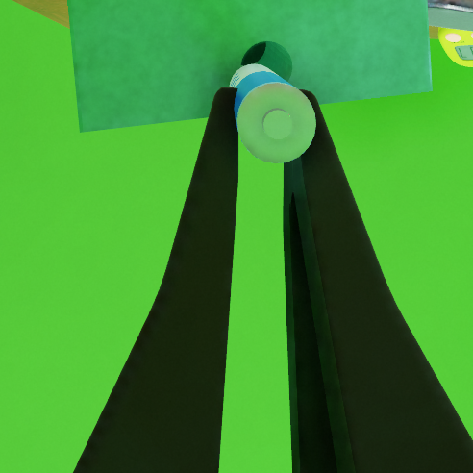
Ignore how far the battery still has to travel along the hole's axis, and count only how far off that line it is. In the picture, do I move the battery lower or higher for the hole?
Move it higher in the picture.

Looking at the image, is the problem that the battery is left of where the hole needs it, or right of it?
It's left of it.

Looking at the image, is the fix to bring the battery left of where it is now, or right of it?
The fix is to bring it right.

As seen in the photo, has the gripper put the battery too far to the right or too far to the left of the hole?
It has put it too far to the left.

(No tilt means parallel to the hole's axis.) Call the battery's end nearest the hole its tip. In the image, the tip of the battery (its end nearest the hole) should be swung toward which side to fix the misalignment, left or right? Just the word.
left

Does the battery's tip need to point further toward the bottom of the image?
No

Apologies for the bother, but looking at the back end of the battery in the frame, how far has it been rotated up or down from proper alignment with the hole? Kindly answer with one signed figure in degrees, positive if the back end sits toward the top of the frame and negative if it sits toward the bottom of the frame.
+9°
